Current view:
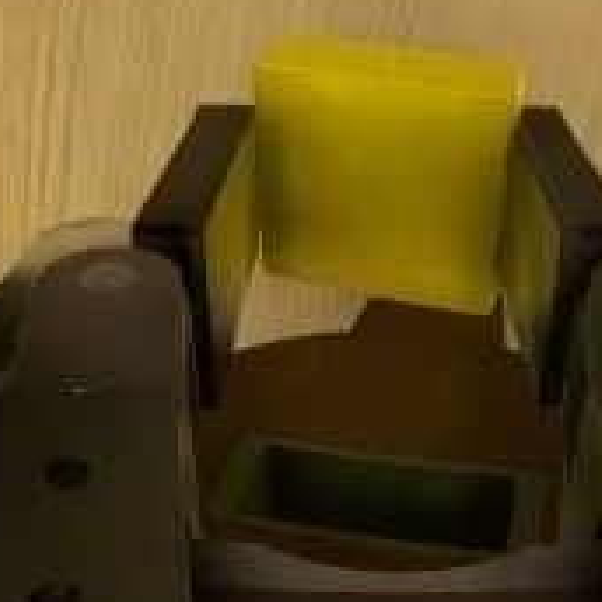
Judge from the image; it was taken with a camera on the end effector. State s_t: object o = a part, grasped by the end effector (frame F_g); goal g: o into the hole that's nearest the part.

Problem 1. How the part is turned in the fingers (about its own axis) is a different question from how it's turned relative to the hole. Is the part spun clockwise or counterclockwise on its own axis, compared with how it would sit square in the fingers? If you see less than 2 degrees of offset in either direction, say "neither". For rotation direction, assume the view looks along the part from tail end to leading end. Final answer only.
Clockwise
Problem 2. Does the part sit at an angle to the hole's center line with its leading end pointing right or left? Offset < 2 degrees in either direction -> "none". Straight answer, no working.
none
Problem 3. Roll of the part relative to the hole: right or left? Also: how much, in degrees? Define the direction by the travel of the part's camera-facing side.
4 degrees left
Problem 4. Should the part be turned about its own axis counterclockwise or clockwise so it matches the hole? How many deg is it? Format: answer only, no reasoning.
4 degrees counterclockwise
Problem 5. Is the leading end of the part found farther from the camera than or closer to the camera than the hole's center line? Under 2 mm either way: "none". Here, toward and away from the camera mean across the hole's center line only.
Farther
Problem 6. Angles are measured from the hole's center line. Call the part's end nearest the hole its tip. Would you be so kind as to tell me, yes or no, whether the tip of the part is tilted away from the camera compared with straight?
Yes
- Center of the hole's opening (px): (379, 497)
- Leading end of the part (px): (383, 275)
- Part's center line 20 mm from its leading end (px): (387, 149)
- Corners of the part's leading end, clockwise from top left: (289, 232), (505, 270), (491, 321), (260, 276)
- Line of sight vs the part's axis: 52 degrees
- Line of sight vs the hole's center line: 45 degrees
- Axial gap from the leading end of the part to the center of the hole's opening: 23 mm
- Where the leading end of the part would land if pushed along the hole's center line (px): (381, 404)
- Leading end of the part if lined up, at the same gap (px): (382, 361)
